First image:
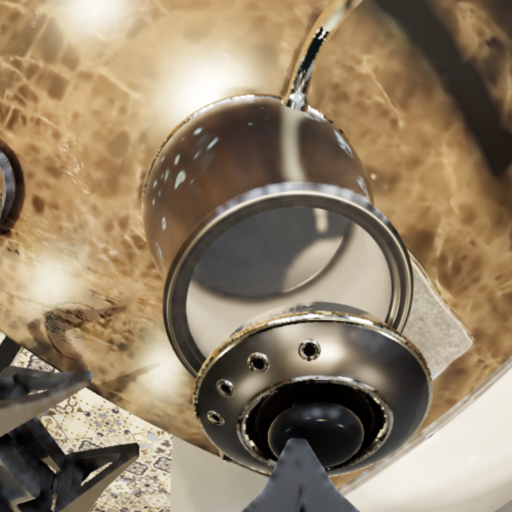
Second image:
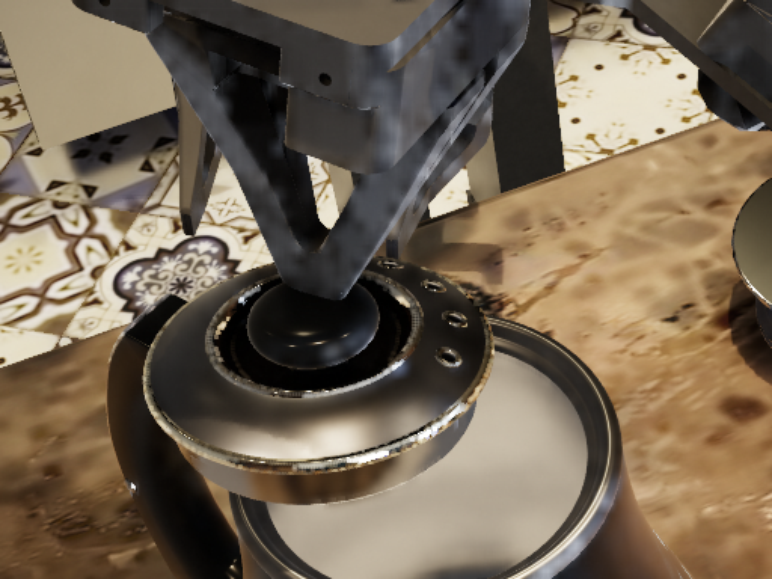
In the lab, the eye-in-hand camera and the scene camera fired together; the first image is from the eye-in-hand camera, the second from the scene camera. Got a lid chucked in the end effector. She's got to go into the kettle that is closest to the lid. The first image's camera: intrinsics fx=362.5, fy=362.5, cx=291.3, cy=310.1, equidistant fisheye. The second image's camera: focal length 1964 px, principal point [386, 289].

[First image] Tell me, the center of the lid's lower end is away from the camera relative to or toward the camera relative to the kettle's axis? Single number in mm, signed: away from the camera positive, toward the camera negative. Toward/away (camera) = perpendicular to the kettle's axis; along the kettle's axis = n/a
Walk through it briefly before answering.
The first image: leading end at [312, 384], kettle at [295, 317]
The second image: leading end at [324, 405], kettle at [421, 449]
Let g be the gap along the axis, d the offset away from the first image's camera, and s the offset to the right in the first image
s ≈ -2.3 mm
In the first image it looks 24.4 mm out along the axis: 0.56 g + 0.83 d + 0.01 s = 24.4
In the second image it looks -19.8 mm across the axis (right is positive): -0.96 d - 0.28 s = -19.8
Solving: g = 12.0 mm, d = 21.3 mm
Final answer: +21.3

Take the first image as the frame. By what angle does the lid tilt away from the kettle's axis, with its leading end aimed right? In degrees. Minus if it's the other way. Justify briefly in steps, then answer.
Leading end at [312, 384]
20 mm back along its center line: [315, 428]
If it were straight, that would be at [326, 426]
The difference has a component of 10.9 px left
At about 3.17 px/mm, that's 10.9 / 3.17 = 3.4 mm
Its tail end leans asin(3.4 / 20) = 10° that way, so its leading end points right
Final answer: +10

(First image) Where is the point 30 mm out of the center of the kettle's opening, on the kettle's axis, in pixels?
[316, 373]

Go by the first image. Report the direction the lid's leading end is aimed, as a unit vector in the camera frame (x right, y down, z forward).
[-0.01, -0.54, 0.84]

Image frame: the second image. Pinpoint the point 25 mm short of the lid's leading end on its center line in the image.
[312, 317]

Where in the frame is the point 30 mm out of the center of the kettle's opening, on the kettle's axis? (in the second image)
[403, 360]

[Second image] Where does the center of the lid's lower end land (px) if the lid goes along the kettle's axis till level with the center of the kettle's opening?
[333, 440]

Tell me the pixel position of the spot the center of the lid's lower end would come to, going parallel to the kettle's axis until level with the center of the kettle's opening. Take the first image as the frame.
[305, 363]

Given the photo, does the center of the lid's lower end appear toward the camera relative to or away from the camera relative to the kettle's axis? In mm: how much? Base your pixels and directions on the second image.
Away, 8.8 mm

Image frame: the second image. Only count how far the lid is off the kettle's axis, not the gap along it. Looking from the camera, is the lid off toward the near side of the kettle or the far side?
Far side
